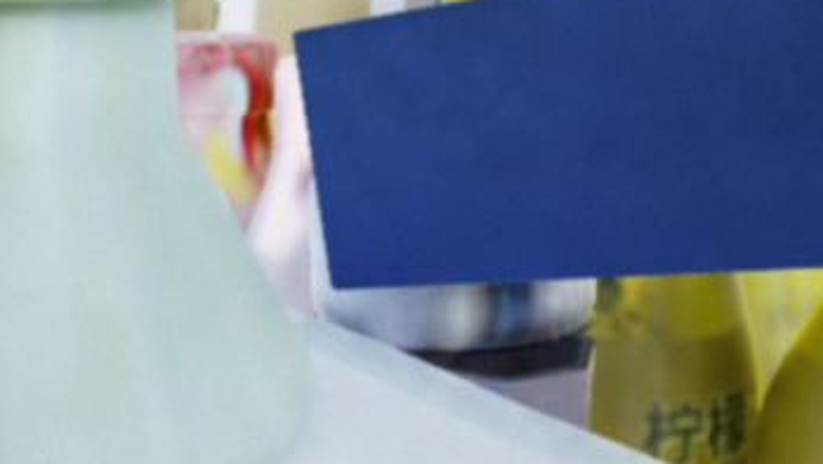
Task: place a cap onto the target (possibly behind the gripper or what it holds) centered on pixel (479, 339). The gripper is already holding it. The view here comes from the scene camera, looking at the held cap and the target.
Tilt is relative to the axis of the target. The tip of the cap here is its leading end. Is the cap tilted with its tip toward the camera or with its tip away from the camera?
It's tilted 2° with its tip toward the camera.

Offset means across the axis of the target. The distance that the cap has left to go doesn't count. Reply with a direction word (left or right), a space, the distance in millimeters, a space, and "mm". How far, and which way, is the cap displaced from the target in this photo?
left 3.3 mm

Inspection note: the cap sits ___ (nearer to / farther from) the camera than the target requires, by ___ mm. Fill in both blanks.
Farther from, 1.6 mm

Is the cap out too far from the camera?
Yes

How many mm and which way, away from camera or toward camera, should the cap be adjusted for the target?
1.6 mm toward the camera.

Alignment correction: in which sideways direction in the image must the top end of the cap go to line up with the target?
Right

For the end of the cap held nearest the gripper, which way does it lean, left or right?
left

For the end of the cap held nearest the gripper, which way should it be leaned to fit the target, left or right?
right
